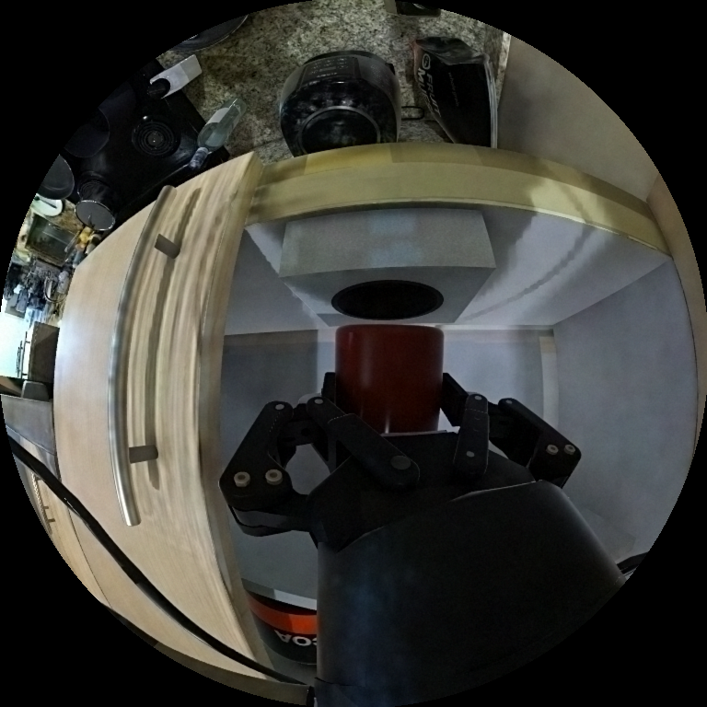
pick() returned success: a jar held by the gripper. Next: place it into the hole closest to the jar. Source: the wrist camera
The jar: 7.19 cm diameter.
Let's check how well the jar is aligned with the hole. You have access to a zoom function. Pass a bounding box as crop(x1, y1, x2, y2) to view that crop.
crop(230, 240, 500, 510)
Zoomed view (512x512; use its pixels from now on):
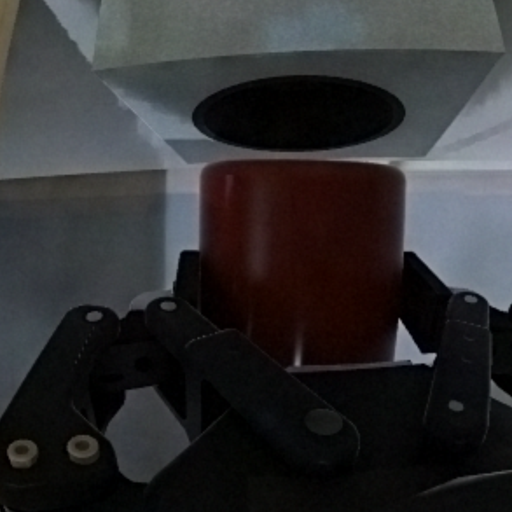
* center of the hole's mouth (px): (298, 121)
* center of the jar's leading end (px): (303, 164)
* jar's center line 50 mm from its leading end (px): (298, 304)
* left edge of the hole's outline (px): (205, 125)
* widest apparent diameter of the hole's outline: 190 px
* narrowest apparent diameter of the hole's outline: 68 px
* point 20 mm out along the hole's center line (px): (300, 172)
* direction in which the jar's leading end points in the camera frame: [0.02, -1.00, -0.06]
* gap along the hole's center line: 20.1 mm
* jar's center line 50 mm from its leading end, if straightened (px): (305, 309)
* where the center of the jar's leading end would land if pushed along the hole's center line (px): (301, 110)
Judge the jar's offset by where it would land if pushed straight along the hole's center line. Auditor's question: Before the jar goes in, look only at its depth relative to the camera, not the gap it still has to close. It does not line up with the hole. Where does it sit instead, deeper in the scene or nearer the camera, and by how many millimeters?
Nearer the camera, 11.4 mm
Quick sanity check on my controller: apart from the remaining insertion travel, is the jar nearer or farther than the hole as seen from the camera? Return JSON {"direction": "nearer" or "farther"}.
{"direction": "nearer"}
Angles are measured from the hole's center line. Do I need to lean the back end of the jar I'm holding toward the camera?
Yes.
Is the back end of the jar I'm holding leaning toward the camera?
No.
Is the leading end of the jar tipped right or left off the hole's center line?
right
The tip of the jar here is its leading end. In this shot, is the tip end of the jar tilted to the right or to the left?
It's tilted to the right.
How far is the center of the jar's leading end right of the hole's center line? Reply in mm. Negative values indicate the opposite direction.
1.1
